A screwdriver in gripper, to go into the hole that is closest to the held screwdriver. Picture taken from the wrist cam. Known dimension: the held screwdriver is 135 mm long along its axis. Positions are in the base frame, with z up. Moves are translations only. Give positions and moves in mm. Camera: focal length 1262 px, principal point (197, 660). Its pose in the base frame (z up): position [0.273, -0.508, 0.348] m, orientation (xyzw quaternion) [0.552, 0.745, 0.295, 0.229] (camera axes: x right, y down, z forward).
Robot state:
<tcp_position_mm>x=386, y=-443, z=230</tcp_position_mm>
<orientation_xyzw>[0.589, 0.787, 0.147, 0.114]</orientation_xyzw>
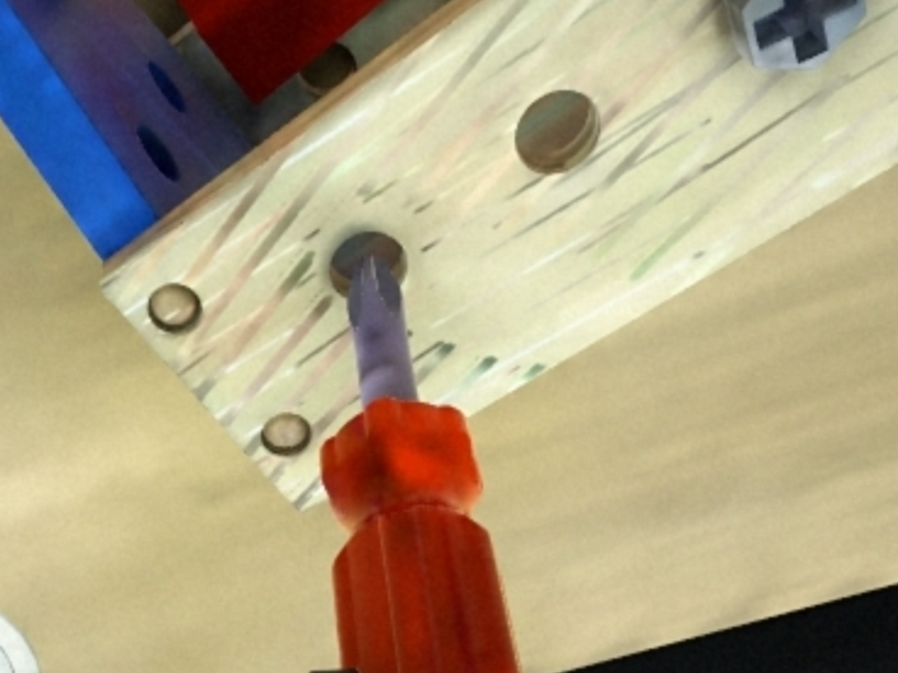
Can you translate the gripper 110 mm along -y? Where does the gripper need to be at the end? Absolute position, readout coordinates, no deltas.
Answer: x=386, y=-553, z=230
